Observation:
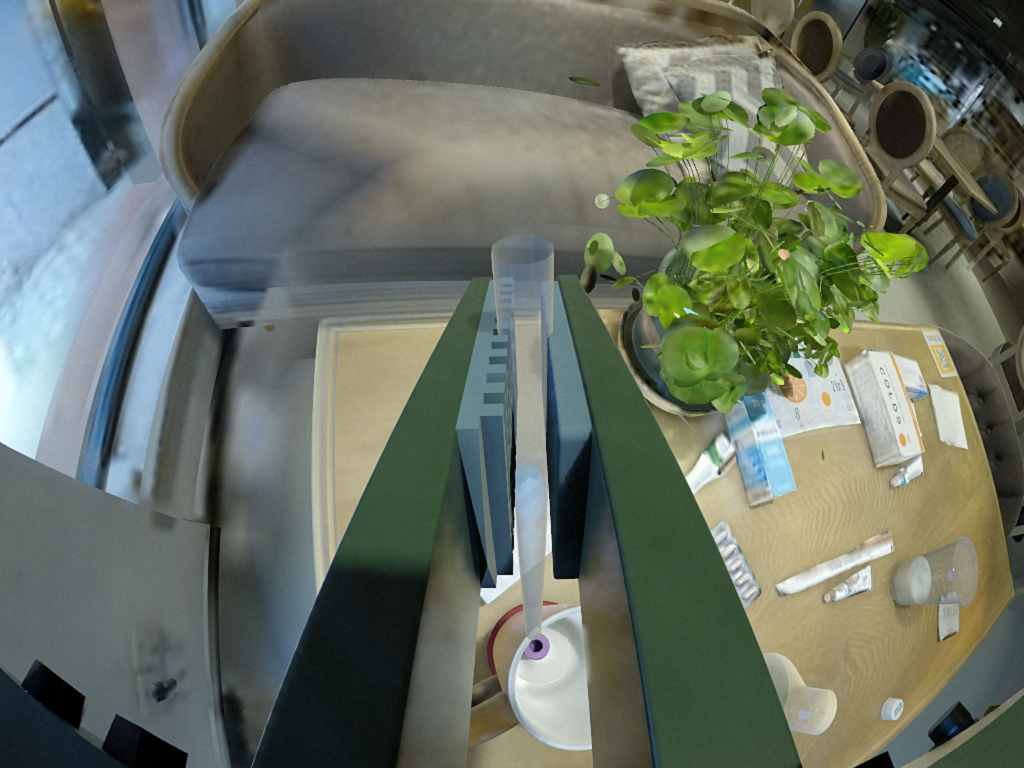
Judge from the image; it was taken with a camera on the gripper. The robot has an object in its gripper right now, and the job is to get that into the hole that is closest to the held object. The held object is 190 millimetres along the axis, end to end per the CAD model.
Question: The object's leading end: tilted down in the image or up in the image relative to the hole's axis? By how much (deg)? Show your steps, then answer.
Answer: Leading end at [533, 633]
50 mm back along its center line: [532, 606]
If it were straight, that would be at [531, 622]
The difference has a component of 16.1 px up in the image
At about 2.6 px/mm, that's 16.1 / 2.6 = 6.2 mm
Its rear end leans asin(6.2 / 50) = 7° that way, so its leading end points down in the image
So: down, 7°
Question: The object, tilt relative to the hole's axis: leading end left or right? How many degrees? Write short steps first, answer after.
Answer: Leading end at [533, 633]
50 mm back along its center line: [532, 606]
If it were straight, that would be at [531, 622]
The difference has a component of 2.0 px right
At about 2.74 px/mm, that's 2.0 / 2.74 = 0.7 mm
Its rear end leans asin(0.7 / 50) = 1° that way, so its leading end points left
So: left, 1°
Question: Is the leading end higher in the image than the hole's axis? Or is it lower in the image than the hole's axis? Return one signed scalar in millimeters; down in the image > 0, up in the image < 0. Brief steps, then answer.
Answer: Leading end at [533, 633], hole at [535, 645]
Gap along the axis ≈ 110.6 mm
Pushed straight in, it lands at [536, 645]
Its miss has a component of 0.2 px up in the image
Scale that way ≈ 1.35 px/mm
Offset = 0.2 / 1.35 = 0.1 mm
So: -0.1
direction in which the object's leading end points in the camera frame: [0.05, 0.69, 0.72]
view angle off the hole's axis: 3°
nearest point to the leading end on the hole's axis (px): [533, 633]
